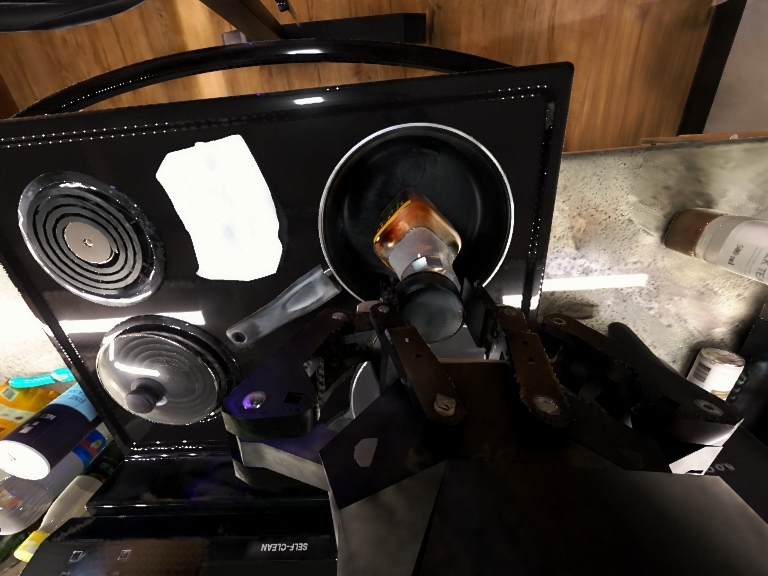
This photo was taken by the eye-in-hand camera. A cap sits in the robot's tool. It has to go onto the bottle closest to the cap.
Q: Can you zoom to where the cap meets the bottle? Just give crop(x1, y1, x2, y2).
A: crop(340, 240, 460, 360)
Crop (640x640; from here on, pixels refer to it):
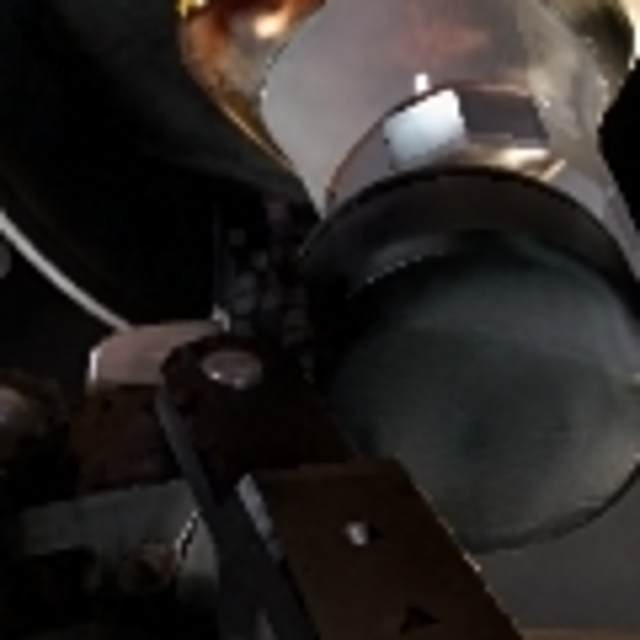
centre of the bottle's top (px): (488, 275)
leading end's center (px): (460, 320)
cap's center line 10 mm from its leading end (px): (471, 364)
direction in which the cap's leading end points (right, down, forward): [0.01, -0.43, 0.90]
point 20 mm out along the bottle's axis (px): (512, 360)
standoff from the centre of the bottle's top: 5.9 mm
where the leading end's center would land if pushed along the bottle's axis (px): (455, 296)
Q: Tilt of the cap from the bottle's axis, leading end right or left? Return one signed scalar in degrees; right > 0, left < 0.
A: 0
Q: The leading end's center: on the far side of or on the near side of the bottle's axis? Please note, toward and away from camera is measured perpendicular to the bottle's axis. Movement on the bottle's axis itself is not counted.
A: far side
